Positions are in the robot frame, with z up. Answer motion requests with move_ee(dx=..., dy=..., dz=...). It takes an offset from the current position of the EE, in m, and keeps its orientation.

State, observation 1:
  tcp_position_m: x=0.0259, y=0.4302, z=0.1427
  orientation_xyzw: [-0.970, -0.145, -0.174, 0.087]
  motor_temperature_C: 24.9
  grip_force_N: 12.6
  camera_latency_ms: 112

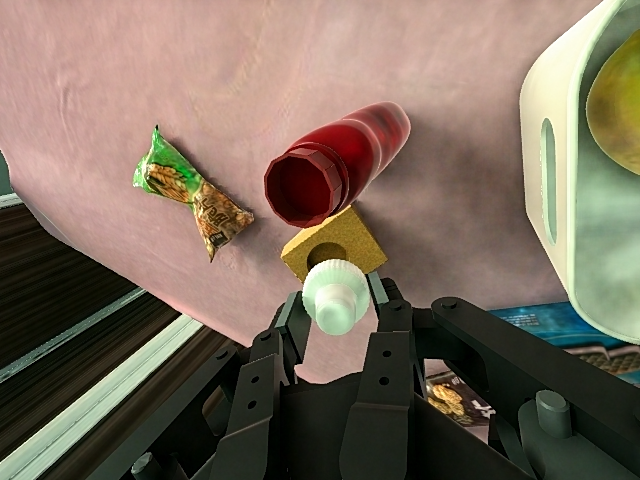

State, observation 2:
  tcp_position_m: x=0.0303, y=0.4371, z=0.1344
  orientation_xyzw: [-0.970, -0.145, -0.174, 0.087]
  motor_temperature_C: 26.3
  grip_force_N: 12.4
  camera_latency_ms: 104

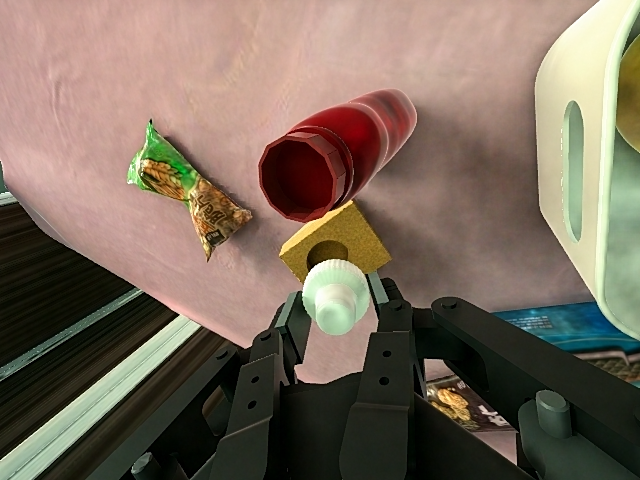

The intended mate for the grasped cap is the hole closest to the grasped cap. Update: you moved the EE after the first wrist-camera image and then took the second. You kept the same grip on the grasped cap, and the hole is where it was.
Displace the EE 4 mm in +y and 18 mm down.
move_ee(dx=0.0000, dy=0.0040, dz=-0.0180)
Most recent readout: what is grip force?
12.4 N
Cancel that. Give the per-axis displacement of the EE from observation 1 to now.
x=0.0044, y=0.0069, z=-0.0083
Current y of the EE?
0.4371 m
